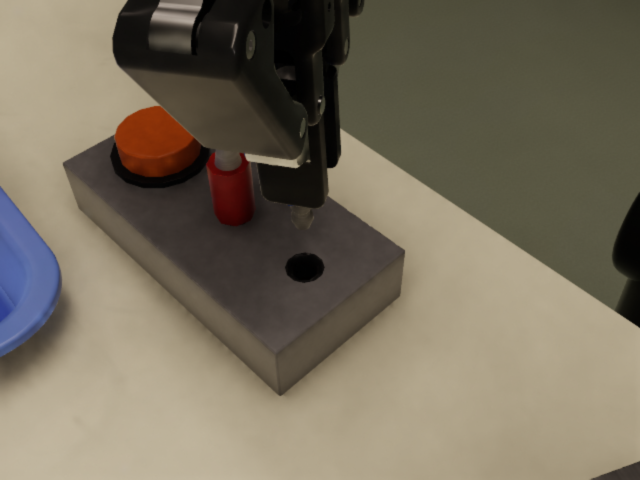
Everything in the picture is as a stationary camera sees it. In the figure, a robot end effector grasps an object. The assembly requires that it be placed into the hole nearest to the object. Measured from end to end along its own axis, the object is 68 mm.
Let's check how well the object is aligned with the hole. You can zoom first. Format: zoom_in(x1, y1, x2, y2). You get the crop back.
zoom_in(250, 180, 370, 300)
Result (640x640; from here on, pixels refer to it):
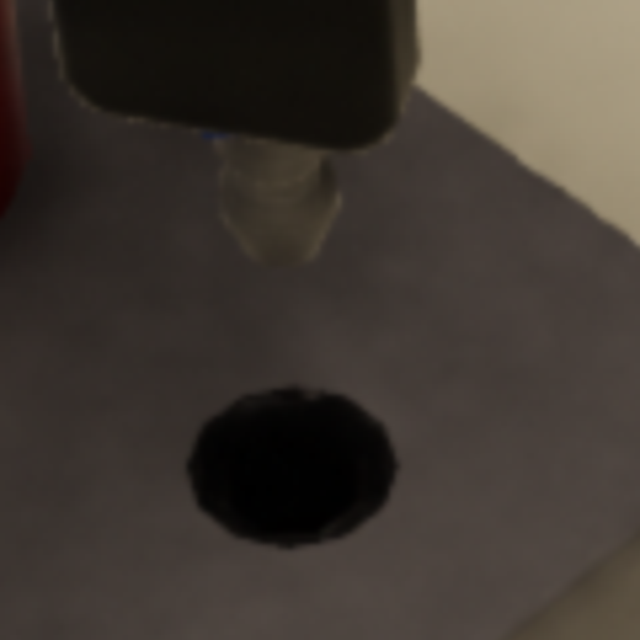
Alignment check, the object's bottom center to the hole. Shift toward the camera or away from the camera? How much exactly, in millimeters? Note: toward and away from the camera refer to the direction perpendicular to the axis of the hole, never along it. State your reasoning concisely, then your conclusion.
Bottom at (283, 244), hole at (292, 466)
Gap along the axis ≈ 23.7 mm
Pushed straight in, it lands at (293, 466)
Its miss has a component of 0.8 px toward the camera
Scale that way ≈ 10.49 px/mm
Offset = 0.8 / 10.49 = 0.1 mm
Answer: away, 0.1 mm
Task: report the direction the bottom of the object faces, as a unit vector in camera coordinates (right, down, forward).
[0.05, 0.67, 0.74]
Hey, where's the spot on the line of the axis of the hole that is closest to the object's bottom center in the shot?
(282, 243)
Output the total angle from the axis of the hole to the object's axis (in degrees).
2°
